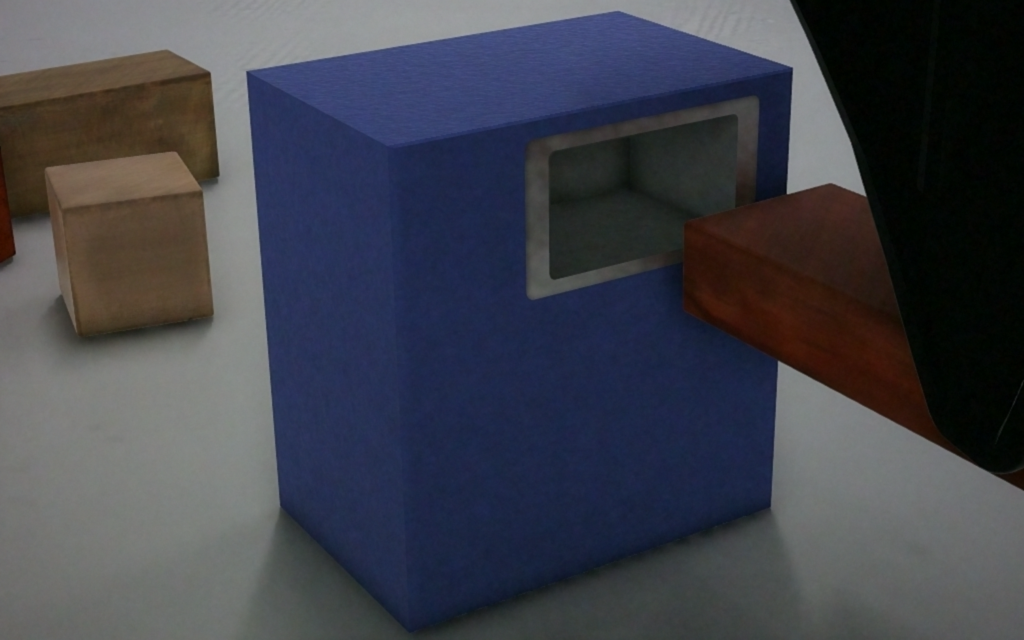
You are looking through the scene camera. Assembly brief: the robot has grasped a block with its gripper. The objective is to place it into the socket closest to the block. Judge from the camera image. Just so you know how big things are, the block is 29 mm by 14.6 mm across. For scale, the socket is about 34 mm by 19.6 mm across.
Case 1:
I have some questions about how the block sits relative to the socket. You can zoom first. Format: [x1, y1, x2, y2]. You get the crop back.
[414, 30, 1024, 640]
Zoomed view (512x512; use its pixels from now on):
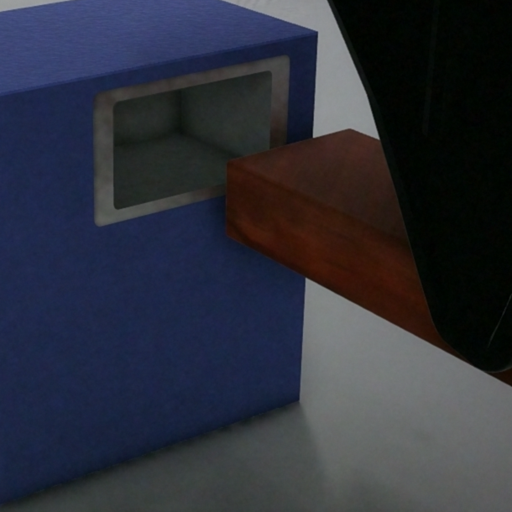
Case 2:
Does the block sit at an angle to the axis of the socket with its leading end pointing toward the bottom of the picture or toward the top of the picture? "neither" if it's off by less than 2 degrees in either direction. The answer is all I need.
neither
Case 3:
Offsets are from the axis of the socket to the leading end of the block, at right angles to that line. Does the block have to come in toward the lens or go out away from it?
in
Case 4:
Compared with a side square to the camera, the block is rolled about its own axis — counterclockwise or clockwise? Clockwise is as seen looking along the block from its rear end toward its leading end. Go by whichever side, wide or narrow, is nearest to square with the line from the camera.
Counterclockwise
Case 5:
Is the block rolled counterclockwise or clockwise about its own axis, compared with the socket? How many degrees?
Counterclockwise, 1 degree
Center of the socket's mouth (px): (194, 139)
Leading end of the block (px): (287, 180)
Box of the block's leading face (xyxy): [223, 126, 350, 236]
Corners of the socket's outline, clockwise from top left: (112, 102), (272, 69), (268, 172), (113, 210)
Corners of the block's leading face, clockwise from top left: (224, 159), (350, 126), (346, 199), (223, 236)
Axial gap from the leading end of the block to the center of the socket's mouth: 5.7 mm
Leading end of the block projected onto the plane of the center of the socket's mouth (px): (268, 171)
